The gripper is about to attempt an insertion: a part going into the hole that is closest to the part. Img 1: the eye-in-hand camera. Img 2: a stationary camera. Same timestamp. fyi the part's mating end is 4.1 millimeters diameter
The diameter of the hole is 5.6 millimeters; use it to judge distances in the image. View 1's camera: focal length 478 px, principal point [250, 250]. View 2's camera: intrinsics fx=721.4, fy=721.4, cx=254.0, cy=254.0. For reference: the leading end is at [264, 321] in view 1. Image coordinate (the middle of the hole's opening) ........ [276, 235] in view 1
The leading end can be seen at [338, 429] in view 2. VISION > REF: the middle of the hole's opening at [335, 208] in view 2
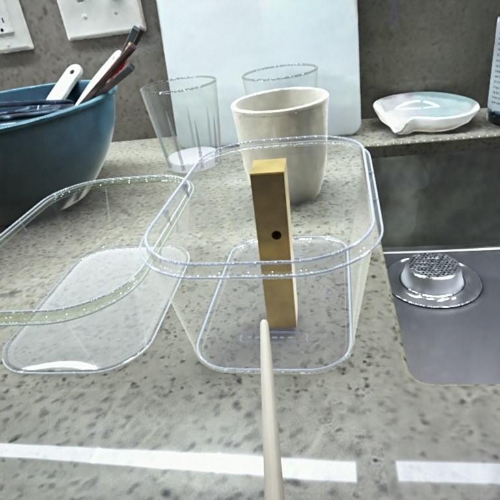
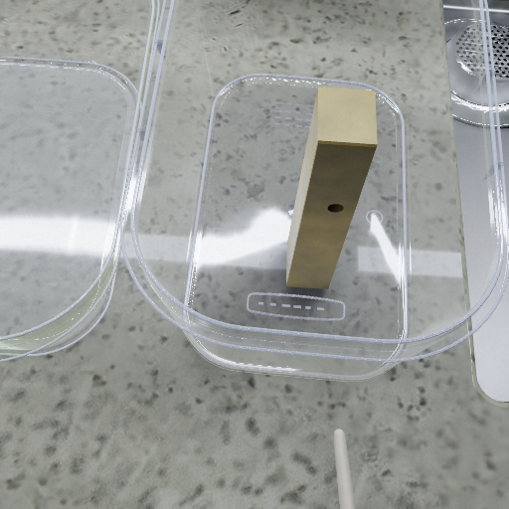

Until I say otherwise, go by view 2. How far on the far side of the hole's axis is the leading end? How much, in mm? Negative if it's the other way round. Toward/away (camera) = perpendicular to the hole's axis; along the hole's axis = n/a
-0.8
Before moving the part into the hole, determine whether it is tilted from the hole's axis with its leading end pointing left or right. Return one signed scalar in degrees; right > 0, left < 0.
-6
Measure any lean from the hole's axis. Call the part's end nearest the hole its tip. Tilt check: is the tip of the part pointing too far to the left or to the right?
left
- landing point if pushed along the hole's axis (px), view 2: [336, 207]
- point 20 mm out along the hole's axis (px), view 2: [336, 258]
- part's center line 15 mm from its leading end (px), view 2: [344, 481]
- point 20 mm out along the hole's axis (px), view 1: [274, 253]
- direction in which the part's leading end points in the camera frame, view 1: [-0.02, -0.57, 0.82]
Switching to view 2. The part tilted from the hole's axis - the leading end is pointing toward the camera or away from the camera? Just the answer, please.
toward
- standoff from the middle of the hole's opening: 77.7 mm
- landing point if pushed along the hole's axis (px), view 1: [276, 233]
